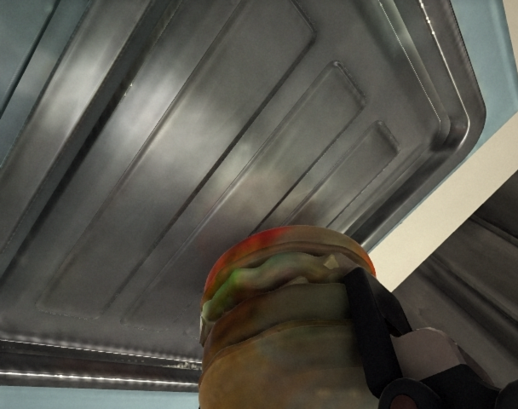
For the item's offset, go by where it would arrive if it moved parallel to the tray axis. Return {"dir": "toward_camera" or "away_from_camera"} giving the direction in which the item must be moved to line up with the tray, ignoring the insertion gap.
{"dir": "toward_camera"}
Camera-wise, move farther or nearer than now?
Nearer
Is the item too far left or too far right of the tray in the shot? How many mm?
Right, 12.7 mm
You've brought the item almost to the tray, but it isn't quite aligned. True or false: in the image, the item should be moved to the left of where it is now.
True
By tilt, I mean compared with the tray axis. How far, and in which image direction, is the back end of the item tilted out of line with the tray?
12.6° to the left
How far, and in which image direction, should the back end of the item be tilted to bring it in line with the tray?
12.6° to the right
